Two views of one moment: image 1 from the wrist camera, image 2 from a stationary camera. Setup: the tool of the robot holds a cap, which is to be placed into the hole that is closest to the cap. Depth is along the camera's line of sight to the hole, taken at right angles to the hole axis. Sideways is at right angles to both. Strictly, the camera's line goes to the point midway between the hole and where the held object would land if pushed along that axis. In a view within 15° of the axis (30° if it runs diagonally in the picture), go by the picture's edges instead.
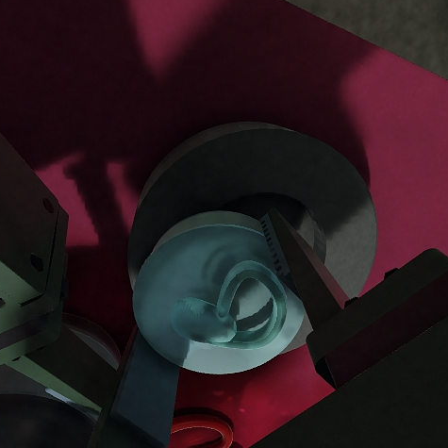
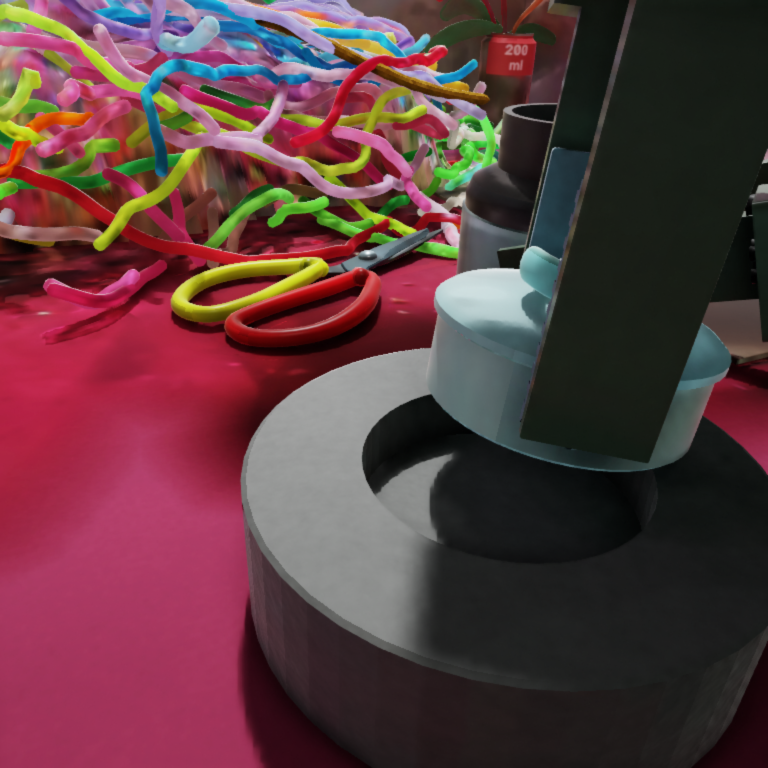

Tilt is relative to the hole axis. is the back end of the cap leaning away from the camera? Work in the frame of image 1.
no

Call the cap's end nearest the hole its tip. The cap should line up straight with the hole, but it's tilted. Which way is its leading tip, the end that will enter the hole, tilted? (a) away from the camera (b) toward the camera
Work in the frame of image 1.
a

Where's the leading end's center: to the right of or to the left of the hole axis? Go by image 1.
Left

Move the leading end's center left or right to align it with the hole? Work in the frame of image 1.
Right

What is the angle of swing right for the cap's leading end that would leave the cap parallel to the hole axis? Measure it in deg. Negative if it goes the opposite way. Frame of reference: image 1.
-7

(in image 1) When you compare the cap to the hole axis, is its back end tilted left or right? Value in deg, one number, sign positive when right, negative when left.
-7
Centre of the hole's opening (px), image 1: (259, 260)
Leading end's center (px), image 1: (219, 277)
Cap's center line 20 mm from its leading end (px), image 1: (219, 303)
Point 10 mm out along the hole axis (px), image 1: (264, 270)
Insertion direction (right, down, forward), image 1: [-0.16, -0.36, 0.92]
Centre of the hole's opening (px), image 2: (506, 459)
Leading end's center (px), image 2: (554, 402)
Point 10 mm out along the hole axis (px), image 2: (511, 423)
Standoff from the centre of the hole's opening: 7 mm
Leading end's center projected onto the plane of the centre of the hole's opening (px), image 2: (549, 425)
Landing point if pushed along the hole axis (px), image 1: (217, 270)
